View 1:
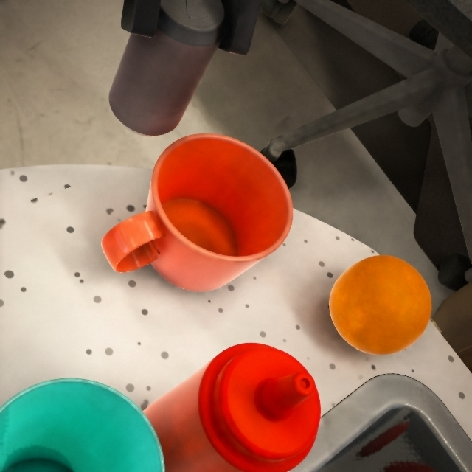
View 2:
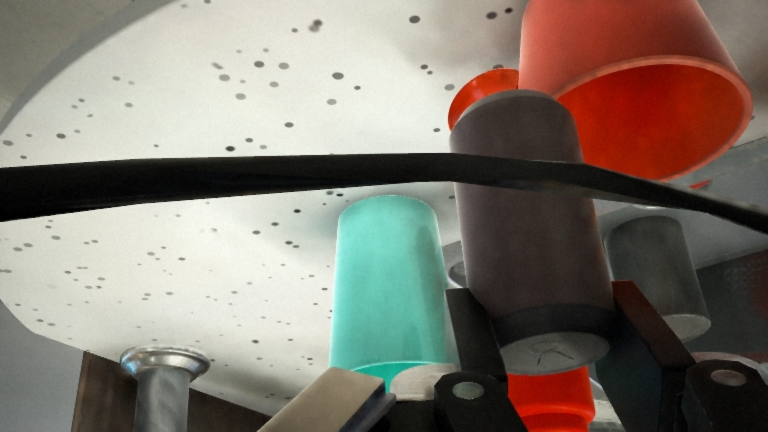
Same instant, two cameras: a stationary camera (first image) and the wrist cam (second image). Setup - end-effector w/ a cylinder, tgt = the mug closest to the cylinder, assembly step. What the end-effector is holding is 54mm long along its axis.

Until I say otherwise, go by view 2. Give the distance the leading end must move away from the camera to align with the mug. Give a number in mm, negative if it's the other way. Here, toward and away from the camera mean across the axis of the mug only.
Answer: 33.0

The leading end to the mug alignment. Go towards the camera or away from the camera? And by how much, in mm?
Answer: 33.0 mm away

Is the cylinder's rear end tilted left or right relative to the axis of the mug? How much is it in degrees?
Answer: 1° right

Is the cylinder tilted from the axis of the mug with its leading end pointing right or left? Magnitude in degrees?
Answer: 1° left

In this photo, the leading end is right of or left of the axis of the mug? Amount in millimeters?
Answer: 26.7 mm left

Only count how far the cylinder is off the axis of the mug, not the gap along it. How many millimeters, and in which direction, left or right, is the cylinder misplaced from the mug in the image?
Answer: 26.7 mm, left
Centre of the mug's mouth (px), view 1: (224, 195)
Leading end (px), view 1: (142, 111)
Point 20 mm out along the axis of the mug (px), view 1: (244, 166)
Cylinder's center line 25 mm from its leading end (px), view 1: (162, 65)
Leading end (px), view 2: (509, 121)
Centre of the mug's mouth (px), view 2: (631, 133)
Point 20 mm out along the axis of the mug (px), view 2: (647, 201)
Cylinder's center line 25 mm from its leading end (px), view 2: (526, 220)
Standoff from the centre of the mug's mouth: 12.2 mm
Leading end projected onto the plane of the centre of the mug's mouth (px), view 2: (502, 78)
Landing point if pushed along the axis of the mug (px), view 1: (134, 131)
